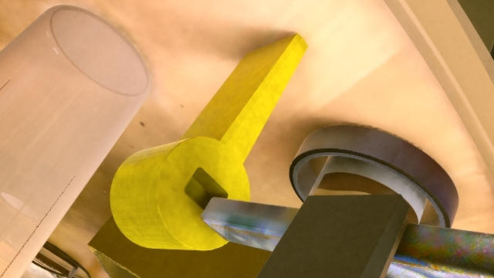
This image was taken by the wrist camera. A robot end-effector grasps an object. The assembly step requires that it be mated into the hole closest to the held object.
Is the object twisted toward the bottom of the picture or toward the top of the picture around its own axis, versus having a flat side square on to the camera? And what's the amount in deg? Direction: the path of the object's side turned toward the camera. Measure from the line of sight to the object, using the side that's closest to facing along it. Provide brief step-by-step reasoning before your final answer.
Across its leading end, its midline runs from (211, 230) to (225, 207)
Square to the camera, that would run from (216, 232) to (221, 204)
So it's rolled about 24° toward the top of the picture
Answer: 24° up
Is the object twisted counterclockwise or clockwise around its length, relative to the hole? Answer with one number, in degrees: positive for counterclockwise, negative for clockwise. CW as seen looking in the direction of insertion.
+4
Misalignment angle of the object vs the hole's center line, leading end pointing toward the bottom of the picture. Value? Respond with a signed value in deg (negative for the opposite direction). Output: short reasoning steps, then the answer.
Leading end at (218, 218)
50 mm back along its center line: (331, 239)
If it were straight, that would be at (335, 214)
The difference has a component of 24.9 px toward the bottom of the picture
At about 4.08 px/mm, that's 24.9 / 4.08 = 6.1 mm
Its tail end leans asin(6.1 / 50) = 7° that way, so its leading end points toward the top of the picture
Answer: -7
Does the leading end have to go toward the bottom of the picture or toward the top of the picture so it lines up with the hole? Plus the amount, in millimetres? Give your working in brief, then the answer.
Leading end at (218, 218), hole at (206, 192)
Gap along the axis ≈ 5.4 mm
Pushed straight in, it lands at (209, 218)
Its miss has a component of 26.5 px toward the bottom of the picture
Scale that way ≈ 3.08 px/mm
Offset = 26.5 / 3.08 = 8.6 mm
Answer: 8.6 mm up
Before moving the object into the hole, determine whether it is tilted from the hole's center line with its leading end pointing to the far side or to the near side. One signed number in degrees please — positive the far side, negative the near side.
+2
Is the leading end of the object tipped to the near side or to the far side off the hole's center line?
Far side
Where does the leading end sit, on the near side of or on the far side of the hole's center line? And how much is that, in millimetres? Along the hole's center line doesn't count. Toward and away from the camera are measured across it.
0.4 mm to the far side
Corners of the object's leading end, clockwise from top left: (211, 195), (239, 218), (225, 241), (197, 218)
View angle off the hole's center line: 34°
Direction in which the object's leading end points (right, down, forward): [-0.60, 0.01, 0.80]
